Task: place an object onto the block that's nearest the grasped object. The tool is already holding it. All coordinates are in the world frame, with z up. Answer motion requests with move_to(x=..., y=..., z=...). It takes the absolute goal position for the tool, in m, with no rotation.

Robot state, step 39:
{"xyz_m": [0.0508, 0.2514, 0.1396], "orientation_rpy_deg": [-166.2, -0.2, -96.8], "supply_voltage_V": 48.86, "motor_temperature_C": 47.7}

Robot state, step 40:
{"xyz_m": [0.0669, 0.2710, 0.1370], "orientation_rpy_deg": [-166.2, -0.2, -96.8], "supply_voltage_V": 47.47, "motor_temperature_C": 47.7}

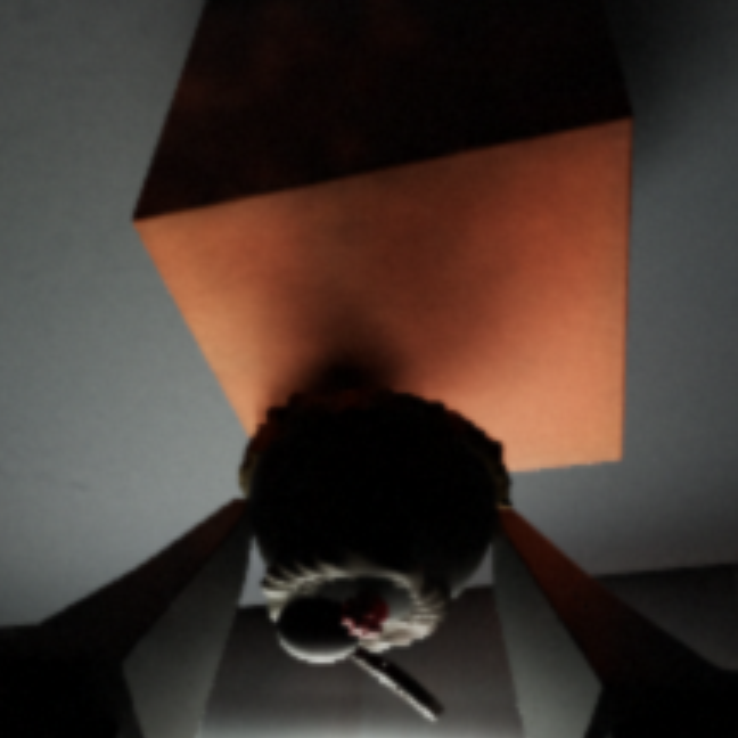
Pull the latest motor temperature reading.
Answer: 47.7 C
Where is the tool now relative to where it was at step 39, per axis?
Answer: [0.0161, 0.0196, -0.0026]
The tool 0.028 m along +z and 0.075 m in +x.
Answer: move_to(x=0.1419, y=0.2710, z=0.1650)
